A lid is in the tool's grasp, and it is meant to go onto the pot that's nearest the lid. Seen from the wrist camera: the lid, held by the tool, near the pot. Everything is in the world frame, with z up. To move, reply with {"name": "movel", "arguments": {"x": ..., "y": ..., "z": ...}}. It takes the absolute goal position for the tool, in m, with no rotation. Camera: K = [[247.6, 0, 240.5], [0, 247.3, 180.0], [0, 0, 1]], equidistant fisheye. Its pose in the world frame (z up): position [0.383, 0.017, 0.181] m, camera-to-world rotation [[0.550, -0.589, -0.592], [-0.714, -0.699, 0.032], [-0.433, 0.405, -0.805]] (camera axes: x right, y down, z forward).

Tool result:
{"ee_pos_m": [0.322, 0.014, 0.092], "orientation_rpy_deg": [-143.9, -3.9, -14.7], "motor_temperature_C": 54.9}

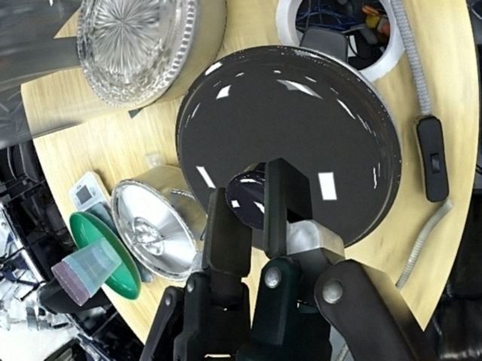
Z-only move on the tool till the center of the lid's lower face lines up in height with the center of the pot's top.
{"name": "movel", "arguments": {"x": 0.322, "y": 0.014, "z": 0.082}}
